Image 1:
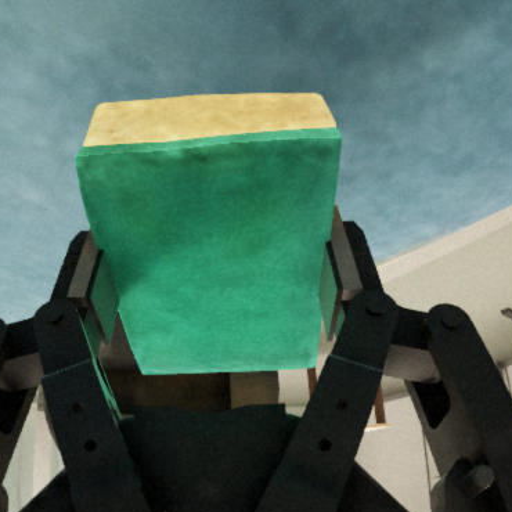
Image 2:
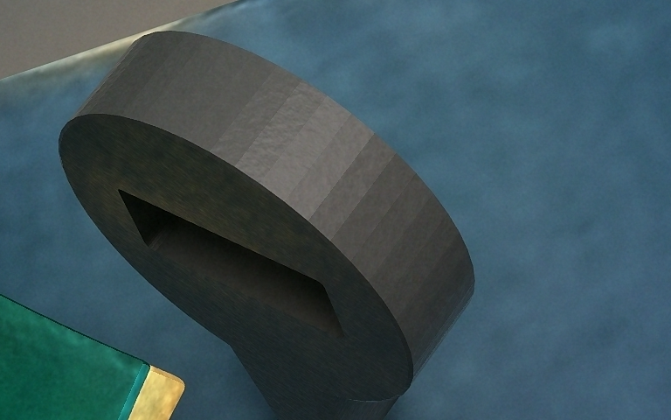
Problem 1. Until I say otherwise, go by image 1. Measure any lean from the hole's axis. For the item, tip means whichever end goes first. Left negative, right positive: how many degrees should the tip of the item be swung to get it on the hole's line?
-2°
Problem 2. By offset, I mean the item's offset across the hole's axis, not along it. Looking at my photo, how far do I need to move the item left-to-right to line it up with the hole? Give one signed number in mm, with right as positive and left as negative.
-33.9 mm
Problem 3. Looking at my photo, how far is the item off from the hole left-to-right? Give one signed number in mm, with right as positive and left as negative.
+33.9 mm
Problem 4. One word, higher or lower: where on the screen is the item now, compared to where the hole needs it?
higher
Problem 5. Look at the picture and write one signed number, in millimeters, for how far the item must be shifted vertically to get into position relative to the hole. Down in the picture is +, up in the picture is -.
+9.9 mm
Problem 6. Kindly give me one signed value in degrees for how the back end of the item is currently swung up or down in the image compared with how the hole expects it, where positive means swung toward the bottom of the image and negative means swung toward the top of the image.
-19°
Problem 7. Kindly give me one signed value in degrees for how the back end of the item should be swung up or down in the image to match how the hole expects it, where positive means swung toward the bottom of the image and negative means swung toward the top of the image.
+19°
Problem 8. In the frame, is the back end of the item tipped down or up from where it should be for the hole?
up
